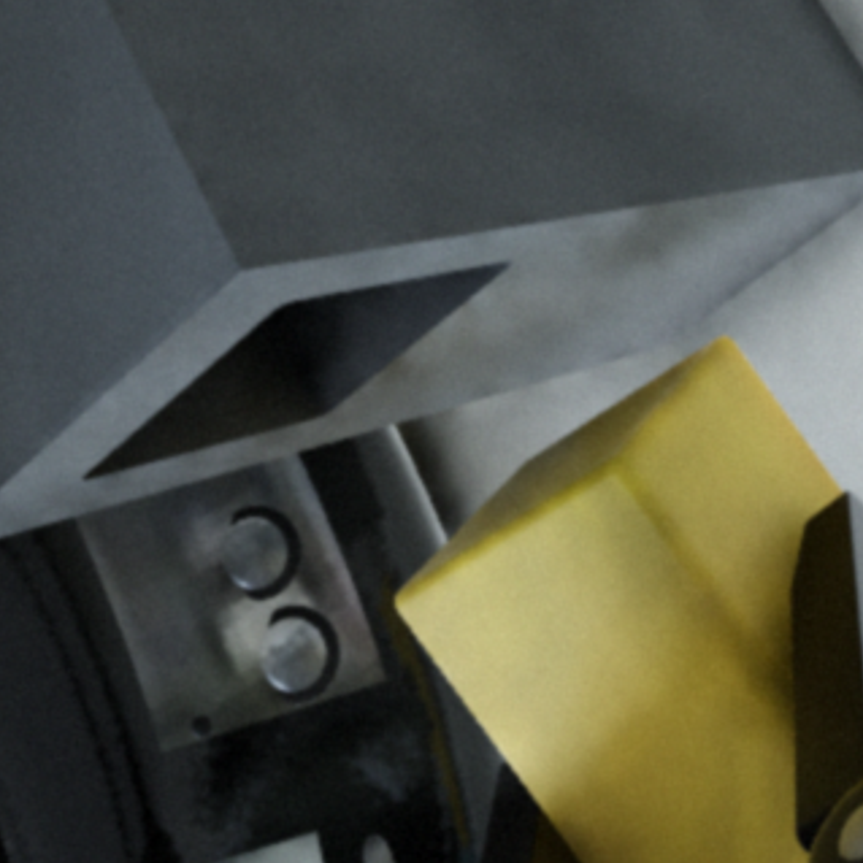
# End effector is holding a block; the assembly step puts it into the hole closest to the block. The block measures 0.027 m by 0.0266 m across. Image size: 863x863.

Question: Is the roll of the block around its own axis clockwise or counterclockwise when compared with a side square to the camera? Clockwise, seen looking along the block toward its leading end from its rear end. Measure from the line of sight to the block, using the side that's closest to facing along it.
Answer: Counterclockwise

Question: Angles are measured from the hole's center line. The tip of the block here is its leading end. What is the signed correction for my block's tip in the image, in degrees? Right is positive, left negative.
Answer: 8°

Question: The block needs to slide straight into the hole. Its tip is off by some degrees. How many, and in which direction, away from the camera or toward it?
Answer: 14 degrees, toward the camera.

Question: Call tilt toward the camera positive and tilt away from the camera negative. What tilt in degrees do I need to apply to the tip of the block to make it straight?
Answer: -14°

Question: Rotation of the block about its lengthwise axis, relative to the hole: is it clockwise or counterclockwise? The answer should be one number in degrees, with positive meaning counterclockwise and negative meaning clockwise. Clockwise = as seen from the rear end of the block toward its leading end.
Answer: -3

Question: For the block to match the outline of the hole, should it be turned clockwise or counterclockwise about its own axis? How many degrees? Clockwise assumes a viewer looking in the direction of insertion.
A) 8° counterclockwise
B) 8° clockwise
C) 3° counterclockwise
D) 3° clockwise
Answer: C

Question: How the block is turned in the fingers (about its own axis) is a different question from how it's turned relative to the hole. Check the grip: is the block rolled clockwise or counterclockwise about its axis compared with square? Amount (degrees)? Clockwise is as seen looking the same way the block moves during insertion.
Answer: 12° counterclockwise

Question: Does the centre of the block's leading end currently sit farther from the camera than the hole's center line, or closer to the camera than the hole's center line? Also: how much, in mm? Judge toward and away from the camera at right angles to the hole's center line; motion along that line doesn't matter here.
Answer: 10.0 mm farther

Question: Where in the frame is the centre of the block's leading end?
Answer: (564, 459)

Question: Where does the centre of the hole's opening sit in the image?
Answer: (306, 366)

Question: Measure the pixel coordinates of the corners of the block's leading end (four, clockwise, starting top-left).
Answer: (522, 461), (730, 327), (617, 456), (384, 602)

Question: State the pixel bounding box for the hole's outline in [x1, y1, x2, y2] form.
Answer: [75, 259, 518, 483]

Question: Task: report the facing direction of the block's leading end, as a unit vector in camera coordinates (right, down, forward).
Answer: [-0.59, -0.81, -0.01]

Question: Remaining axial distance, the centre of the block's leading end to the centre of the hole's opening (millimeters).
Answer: 15.4 mm

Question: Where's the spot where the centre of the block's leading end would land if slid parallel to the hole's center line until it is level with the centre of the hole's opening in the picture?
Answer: (480, 305)

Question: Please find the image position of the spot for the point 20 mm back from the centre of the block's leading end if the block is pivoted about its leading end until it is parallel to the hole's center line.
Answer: (680, 671)
